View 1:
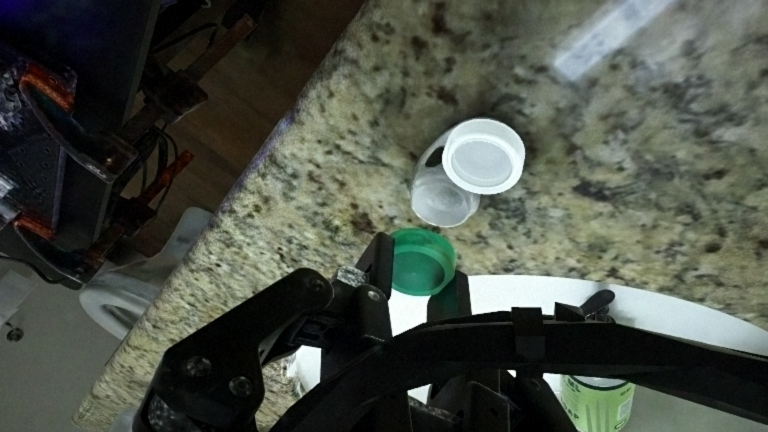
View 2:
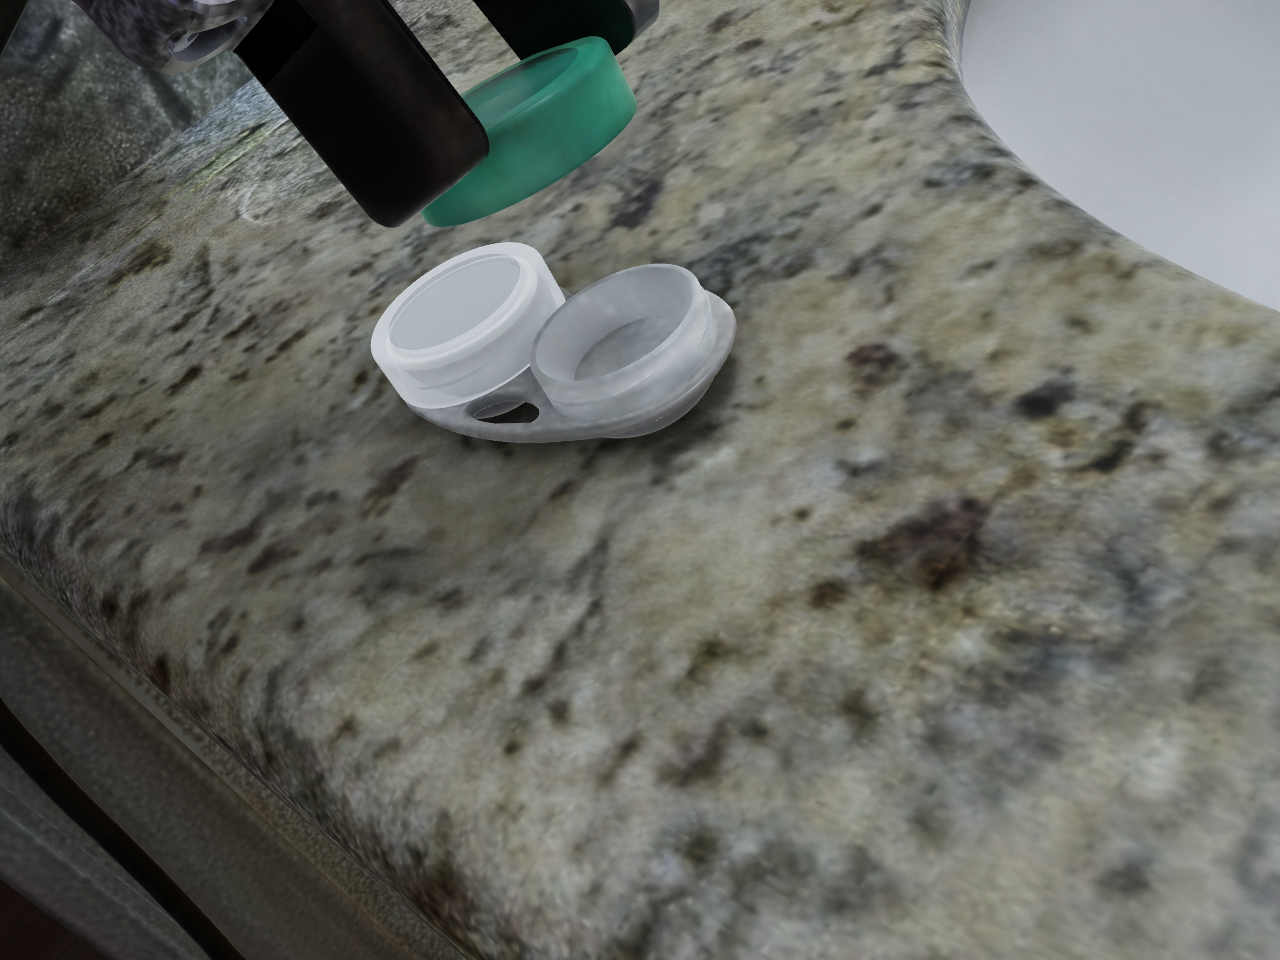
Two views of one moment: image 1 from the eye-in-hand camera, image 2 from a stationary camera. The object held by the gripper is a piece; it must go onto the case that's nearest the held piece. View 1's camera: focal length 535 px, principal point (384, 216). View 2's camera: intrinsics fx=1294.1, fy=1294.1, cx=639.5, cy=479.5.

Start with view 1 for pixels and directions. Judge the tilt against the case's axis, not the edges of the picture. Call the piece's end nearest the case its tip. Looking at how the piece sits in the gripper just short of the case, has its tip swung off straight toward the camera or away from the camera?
Its tip has swung 5° away from the camera.

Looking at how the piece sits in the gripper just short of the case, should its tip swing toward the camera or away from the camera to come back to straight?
Its tip should swing 5° toward the camera.

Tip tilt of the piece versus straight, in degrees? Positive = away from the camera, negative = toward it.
+5°

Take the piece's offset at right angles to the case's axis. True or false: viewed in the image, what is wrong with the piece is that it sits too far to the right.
False

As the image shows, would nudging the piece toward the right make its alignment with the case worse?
No

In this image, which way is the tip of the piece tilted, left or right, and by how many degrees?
Left, 7 degrees

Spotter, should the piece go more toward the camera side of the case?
Yes

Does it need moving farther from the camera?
No.

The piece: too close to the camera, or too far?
Too far
